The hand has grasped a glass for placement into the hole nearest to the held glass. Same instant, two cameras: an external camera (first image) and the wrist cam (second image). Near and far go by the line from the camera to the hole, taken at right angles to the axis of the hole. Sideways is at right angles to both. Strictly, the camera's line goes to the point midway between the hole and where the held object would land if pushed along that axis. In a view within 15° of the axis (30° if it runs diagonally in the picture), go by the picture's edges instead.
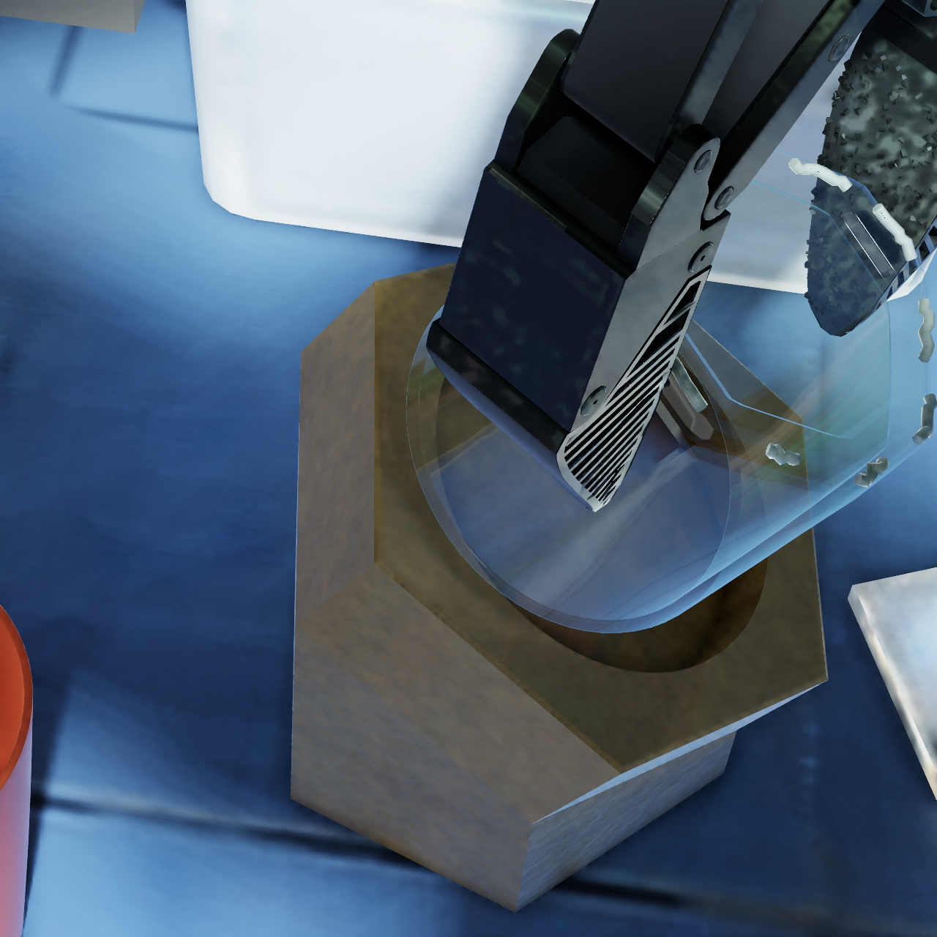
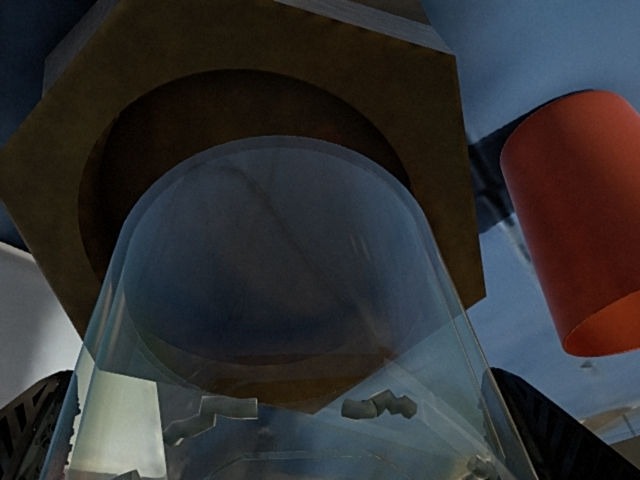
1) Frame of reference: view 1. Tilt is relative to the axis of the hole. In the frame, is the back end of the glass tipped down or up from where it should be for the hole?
down
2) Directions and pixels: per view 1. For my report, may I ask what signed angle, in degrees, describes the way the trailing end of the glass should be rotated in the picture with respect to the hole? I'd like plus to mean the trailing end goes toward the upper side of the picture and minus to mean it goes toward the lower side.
+2°
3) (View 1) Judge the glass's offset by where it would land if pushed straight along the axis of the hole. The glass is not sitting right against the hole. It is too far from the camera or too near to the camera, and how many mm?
Too near to the camera, by 7.5 mm.
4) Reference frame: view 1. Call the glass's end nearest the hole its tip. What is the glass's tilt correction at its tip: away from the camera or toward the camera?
The tip needs 6° toward the camera.
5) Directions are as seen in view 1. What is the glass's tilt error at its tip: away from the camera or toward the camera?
The tip is off by 6° away from the camera.
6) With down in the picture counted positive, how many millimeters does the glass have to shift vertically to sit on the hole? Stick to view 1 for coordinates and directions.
9.1 mm
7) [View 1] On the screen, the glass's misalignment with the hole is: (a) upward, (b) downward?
(a) upward
